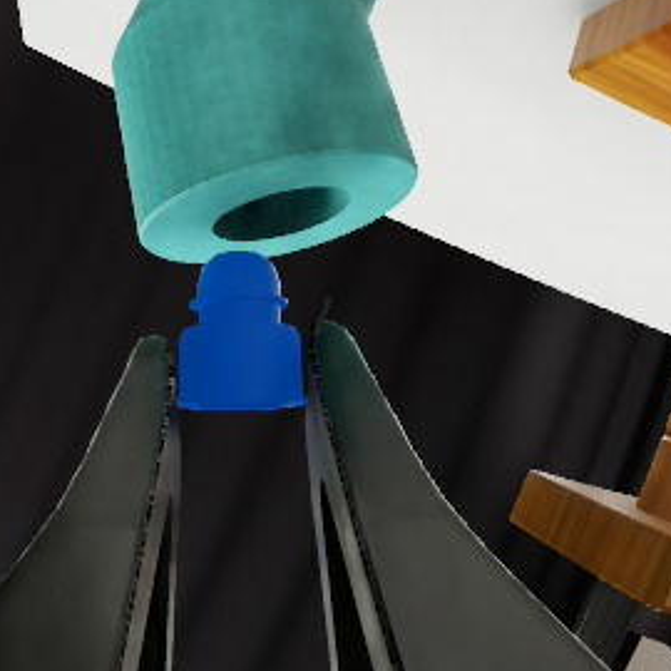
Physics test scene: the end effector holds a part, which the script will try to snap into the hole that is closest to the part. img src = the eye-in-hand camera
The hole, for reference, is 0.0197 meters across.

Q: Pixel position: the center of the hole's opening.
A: (281, 215)
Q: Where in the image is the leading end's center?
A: (238, 257)
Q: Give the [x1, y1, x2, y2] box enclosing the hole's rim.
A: [212, 186, 350, 241]
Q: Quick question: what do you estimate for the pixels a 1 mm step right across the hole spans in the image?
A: 7.2
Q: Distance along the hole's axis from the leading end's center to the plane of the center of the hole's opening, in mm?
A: 5.2 mm
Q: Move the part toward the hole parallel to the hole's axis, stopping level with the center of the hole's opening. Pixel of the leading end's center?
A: (229, 220)
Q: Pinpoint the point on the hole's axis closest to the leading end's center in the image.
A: (290, 251)
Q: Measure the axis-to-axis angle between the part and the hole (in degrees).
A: 11
